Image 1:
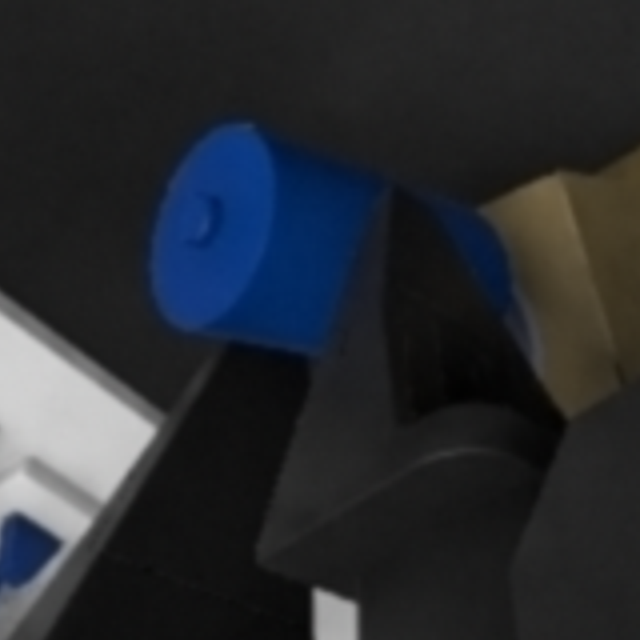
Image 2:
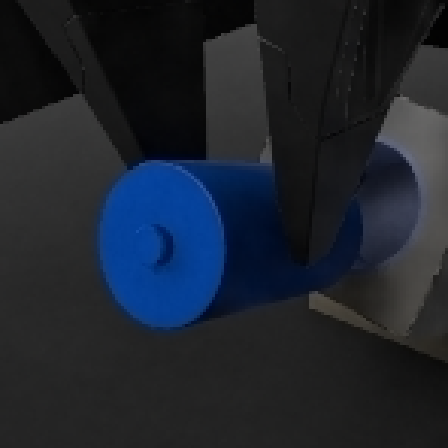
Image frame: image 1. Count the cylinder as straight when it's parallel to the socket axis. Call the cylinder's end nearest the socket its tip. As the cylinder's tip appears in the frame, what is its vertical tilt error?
Tip tilted down

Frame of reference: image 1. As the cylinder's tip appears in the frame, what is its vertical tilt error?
Tip tilted down

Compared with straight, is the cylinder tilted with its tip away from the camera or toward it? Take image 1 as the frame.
It's tilted with its tip toward the camera.

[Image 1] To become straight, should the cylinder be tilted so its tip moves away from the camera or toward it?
It should be tilted so its tip moves away from the camera.

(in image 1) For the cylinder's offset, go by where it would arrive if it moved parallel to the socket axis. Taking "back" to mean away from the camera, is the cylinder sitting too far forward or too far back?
too far forward

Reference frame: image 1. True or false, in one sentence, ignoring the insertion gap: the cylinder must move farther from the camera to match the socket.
True, it must move farther from the camera.

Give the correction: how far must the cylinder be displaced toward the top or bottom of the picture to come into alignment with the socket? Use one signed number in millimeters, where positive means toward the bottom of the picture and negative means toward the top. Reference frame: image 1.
+12 mm

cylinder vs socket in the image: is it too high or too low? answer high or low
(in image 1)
high

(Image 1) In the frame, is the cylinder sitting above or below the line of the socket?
Above
